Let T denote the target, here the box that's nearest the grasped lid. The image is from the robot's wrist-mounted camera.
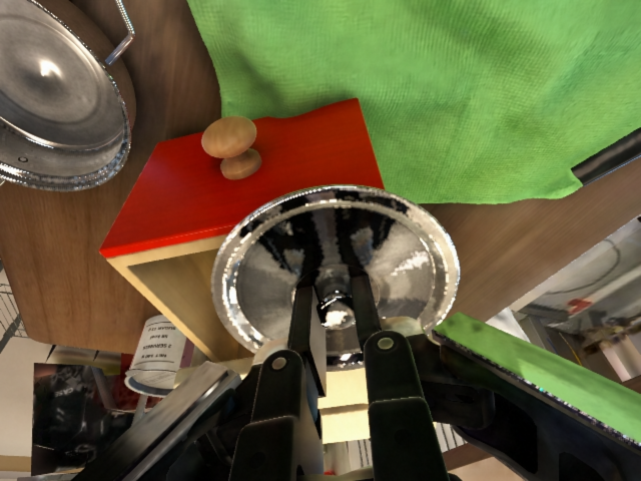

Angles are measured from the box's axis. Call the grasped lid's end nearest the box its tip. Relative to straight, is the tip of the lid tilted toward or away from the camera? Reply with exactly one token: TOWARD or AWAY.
AWAY

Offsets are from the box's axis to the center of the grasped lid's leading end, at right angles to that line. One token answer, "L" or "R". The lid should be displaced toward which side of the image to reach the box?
L

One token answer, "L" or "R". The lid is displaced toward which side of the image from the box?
R

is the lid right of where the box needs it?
yes

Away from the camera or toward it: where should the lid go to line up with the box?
Away from it
